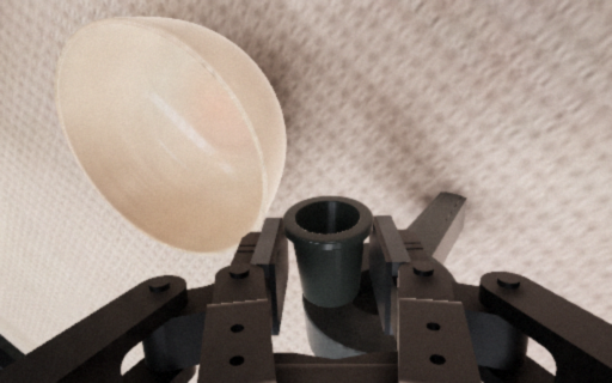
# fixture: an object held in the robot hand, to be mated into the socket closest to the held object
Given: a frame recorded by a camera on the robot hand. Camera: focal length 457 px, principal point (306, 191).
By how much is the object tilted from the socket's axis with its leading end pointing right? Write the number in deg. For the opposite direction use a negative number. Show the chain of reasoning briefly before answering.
Leading end at (330, 289)
30 mm back along its center line: (327, 217)
If it were straight, that would be at (325, 221)
The difference has a component of 2.1 px right
At about 3.09 px/mm, that's 2.1 / 3.09 = 0.7 mm
Its rear end leans asin(0.7 / 30) = 1° that way, so its leading end points left
Answer: -1
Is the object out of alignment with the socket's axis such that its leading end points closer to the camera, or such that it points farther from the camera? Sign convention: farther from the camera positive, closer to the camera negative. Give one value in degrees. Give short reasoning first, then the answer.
Leading end at (330, 289)
30 mm back along its center line: (327, 217)
If it were straight, that would be at (325, 221)
The difference has a component of 4.5 px farther from the camera
At about 1.81 px/mm, that's 4.5 / 1.81 = 2.5 mm
Its rear end leans asin(2.5 / 30) = 5° that way, so its leading end points closer to the camera
Answer: -5
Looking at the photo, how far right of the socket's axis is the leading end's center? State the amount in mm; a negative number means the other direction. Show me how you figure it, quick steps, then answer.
Leading end at (330, 289), socket at (380, 290)
Gap along the axis ≈ 5.7 mm
Pushed straight in, it lands at (331, 301)
Its miss has a component of 49.0 px left
Scale that way ≈ 2.75 px/mm
Offset = 49.0 / 2.75 = 17.8 mm
Answer: -17.8
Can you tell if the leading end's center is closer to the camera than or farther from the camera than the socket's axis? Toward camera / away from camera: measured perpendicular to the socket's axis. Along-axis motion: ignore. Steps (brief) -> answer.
Leading end at (330, 289), socket at (380, 290)
Gap along the axis ≈ 5.7 mm
Pushed straight in, it lands at (331, 301)
Its miss has a component of 10.1 px closer to the camera
Scale that way ≈ 1.99 px/mm
Offset = 10.1 / 1.99 = 5.1 mm
Answer: closer
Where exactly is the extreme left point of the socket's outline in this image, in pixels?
(347, 291)
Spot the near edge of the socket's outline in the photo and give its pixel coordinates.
(382, 315)
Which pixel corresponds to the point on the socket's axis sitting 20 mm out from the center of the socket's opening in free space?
(380, 247)
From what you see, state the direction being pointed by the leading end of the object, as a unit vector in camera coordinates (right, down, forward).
[0.06, 0.89, 0.46]
